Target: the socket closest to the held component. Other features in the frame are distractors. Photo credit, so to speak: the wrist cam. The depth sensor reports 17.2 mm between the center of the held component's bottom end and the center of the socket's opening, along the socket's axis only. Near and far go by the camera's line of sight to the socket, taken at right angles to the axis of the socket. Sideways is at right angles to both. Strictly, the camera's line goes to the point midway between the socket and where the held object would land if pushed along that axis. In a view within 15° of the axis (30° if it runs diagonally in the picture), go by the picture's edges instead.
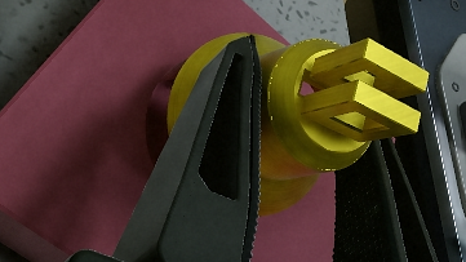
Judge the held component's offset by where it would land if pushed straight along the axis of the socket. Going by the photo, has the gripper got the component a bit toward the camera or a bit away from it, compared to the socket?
A bit toward the camera, 1 mm.

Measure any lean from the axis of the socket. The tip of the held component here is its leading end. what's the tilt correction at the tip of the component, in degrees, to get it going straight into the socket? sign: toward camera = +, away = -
+6°
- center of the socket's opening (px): (228, 135)
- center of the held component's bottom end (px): (254, 122)
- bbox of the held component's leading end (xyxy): [167, 33, 330, 216]
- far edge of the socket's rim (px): (288, 105)
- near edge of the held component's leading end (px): (176, 161)
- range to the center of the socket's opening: 19.5 cm
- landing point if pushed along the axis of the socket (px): (226, 137)
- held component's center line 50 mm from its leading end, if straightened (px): (368, 65)
